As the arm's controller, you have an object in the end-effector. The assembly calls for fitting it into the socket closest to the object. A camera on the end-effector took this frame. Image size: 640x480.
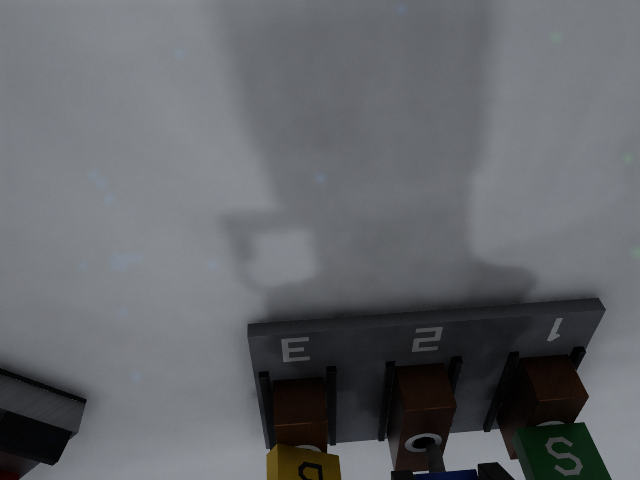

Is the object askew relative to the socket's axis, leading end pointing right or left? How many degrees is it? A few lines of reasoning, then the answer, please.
Leading end at [431, 445]
10 mm back along its center line: [437, 472]
If it were straight, that would be at [438, 471]
The difference has a component of 0.9 px left
At about 2.79 px/mm, that's 0.9 / 2.79 = 0.3 mm
Its rear end leans asin(0.3 / 10) = 2° that way, so its leading end points right
Answer: right, 2 degrees
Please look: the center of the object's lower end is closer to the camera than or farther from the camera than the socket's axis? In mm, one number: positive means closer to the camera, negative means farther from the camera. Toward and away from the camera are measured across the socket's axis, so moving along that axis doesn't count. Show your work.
Leading end at [431, 445], socket at [423, 442]
Gap along the axis ≈ 0.6 mm
Pushed straight in, it lands at [431, 443]
Its miss has a component of 2.2 px farther from the camera
Scale that way ≈ 1.26 px/mm
Offset = 2.2 / 1.26 = 1.7 mm
Answer: -1.7
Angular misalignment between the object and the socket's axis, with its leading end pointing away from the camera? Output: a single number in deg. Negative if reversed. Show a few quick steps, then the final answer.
Leading end at [431, 445]
10 mm back along its center line: [437, 472]
If it were straight, that would be at [438, 471]
The difference has a component of 1.6 px farther from the camera
At about 1.2 px/mm, that's 1.6 / 1.2 = 1.3 mm
Its rear end leans asin(1.3 / 10) = 7° that way, so its leading end points closer to the camera
Answer: -7
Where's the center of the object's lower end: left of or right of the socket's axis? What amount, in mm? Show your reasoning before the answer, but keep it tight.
Leading end at [431, 445], socket at [423, 442]
Gap along the axis ≈ 0.6 mm
Pushed straight in, it lands at [431, 443]
Its miss has a component of 7.6 px right
Scale that way ≈ 2.69 px/mm
Offset = 7.6 / 2.69 = 2.8 mm
Answer: right, 2.8 mm
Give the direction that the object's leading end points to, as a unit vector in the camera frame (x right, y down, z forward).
[-0.08, -0.76, 0.64]
